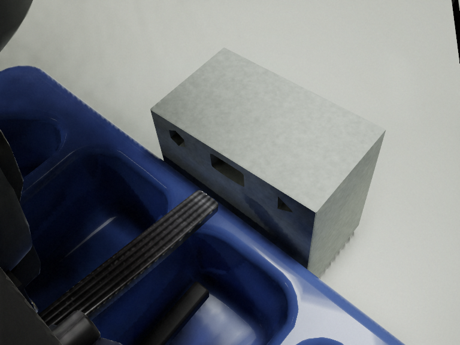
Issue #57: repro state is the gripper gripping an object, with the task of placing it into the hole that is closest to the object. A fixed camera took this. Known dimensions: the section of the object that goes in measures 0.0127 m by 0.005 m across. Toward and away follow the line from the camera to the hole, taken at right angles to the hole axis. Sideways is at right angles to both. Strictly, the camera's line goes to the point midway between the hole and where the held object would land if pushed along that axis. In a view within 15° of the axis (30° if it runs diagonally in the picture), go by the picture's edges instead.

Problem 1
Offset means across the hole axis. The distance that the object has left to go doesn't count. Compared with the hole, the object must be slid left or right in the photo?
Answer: Left
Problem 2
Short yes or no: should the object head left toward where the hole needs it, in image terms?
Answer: Yes
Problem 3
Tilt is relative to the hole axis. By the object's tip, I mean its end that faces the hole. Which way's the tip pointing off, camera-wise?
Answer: Away from the camera.
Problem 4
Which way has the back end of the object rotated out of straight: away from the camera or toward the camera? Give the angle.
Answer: Toward the camera, 7°
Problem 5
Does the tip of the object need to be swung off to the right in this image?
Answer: No.
